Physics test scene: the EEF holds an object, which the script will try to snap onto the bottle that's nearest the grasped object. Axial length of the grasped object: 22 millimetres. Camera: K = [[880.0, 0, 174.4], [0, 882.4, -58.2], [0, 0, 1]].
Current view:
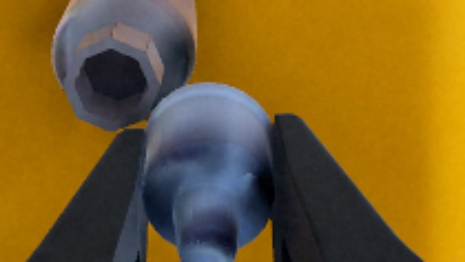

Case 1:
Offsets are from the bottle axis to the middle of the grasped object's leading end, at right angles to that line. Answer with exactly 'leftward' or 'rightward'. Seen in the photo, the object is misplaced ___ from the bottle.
rightward
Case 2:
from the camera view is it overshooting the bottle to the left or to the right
to the right
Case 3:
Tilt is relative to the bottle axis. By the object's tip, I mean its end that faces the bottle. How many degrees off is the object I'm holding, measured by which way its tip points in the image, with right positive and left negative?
-2°
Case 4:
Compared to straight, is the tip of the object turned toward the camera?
Yes
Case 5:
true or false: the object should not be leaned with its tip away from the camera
false
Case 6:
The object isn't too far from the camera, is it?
Yes, it is.
